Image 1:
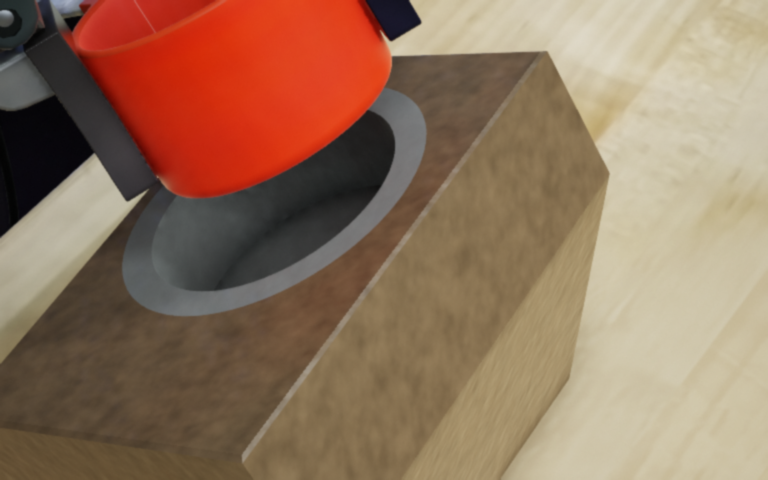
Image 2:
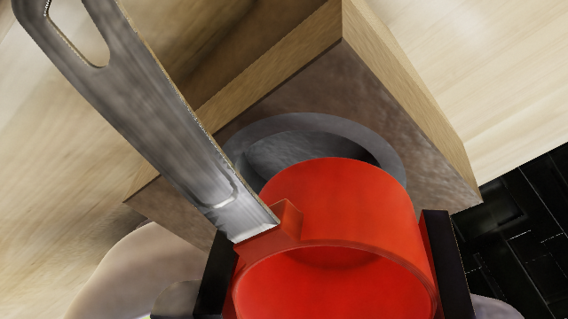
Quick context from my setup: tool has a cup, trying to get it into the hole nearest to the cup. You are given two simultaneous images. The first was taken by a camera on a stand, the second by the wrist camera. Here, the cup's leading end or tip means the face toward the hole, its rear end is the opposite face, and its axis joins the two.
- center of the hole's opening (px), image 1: (271, 195)
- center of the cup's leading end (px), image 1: (282, 126)
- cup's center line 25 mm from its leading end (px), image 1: (217, 18)
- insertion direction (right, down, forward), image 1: [0.44, 0.73, 0.52]
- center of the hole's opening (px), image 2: (307, 188)
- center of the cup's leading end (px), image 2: (332, 215)
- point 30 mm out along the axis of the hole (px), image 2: (301, 263)
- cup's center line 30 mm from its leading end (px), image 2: (331, 294)
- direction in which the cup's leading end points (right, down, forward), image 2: [0.11, -0.58, 0.81]
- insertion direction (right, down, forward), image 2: [0.10, -0.69, 0.72]
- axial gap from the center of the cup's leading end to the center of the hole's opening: 11.8 mm
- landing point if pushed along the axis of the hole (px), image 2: (332, 188)
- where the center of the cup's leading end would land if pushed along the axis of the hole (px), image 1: (310, 171)
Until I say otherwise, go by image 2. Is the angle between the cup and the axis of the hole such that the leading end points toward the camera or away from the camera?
away
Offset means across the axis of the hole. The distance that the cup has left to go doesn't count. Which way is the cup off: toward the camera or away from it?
Toward the camera, 0.7 mm.
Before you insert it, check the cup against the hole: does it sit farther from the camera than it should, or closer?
Closer
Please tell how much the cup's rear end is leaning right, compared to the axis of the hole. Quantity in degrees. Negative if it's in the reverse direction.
0
